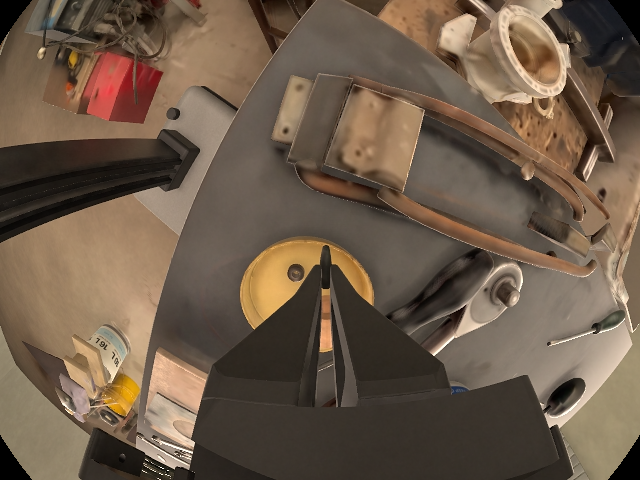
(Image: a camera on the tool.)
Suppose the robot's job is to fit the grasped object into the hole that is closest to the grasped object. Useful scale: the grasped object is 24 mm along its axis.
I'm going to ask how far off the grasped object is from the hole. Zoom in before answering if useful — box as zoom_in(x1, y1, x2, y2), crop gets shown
zoom_in(230, 220, 370, 360)
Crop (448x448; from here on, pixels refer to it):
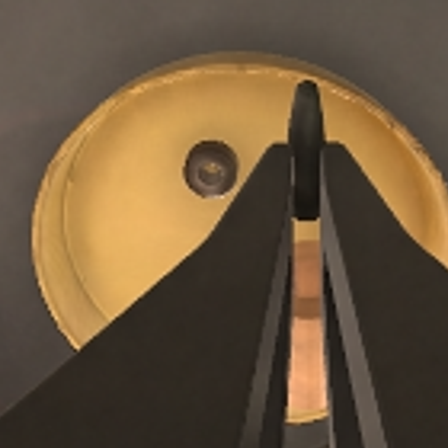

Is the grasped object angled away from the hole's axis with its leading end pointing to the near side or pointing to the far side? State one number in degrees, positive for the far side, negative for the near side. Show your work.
Leading end at (306, 211)
20 mm back along its center line: (306, 108)
If it were straight, that would be at (305, 101)
The difference has a component of 6.9 px to the near side
At about 4.38 px/mm, that's 6.9 / 4.38 = 1.6 mm
Its tail end leans asin(1.6 / 20) = 5° that way, so its leading end points to the far side
So: 5

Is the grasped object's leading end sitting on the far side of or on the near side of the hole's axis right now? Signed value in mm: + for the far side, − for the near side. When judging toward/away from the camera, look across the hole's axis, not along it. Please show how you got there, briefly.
Leading end at (306, 211), hole at (308, 278)
Gap along the axis ≈ 18.8 mm
Pushed straight in, it lands at (307, 295)
Its miss has a component of 17.6 px to the near side
Scale that way ≈ 4.48 px/mm
Offset = 17.6 / 4.48 = 3.9 mm
So: -3.9
